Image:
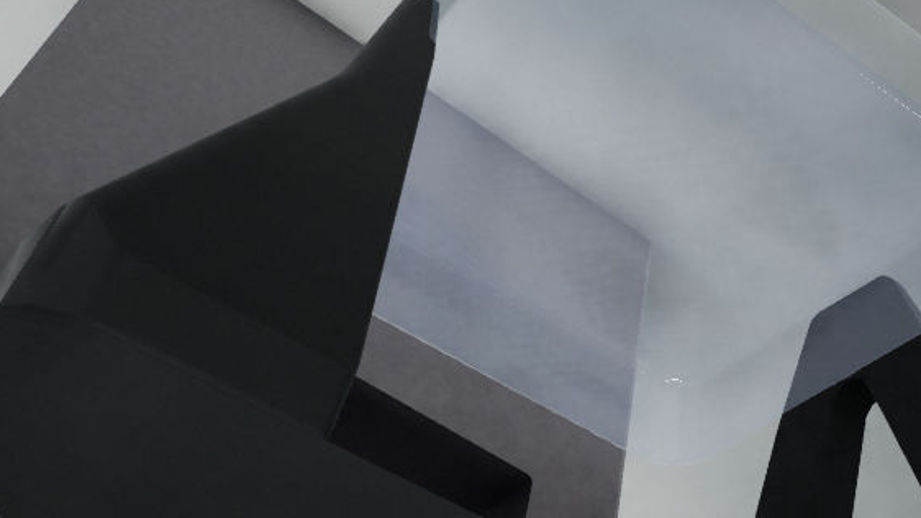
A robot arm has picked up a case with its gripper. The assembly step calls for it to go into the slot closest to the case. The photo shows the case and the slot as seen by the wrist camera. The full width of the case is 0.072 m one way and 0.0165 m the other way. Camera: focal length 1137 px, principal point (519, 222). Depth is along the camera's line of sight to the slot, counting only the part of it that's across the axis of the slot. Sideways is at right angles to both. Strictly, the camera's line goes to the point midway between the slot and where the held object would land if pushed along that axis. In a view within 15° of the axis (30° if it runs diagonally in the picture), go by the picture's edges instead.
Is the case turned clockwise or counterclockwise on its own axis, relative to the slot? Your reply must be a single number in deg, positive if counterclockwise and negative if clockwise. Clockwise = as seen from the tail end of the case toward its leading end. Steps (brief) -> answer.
Across its leading end, its midline runs from (297, 225) to (662, 427)
Matched to the slot, that would run from (299, 222) to (662, 430)
So it's rolled about 1° counterclockwise
Answer: 1

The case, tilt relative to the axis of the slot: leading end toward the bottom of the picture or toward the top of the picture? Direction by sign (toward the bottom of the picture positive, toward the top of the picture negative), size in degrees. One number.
2

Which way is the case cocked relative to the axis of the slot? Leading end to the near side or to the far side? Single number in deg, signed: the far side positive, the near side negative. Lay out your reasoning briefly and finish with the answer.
If it were straight, the case would be seen about 46° from end-on
It's seen about 45° from end-on
Its tail end leans 46 - 45 = 1° to the near side, so its leading end points to the far side
Answer: 1

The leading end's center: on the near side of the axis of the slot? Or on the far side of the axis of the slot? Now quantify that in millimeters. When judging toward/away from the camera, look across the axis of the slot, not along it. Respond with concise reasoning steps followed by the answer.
Leading end at (491, 332), slot at (327, 421)
Gap along the axis ≈ 25.2 mm
Pushed straight in, it lands at (402, 401)
Its miss has a component of 71.0 px to the far side
Scale that way ≈ 5.09 px/mm
Offset = 71.0 / 5.09 = 13.9 mm
Answer: 13.9 mm to the far side
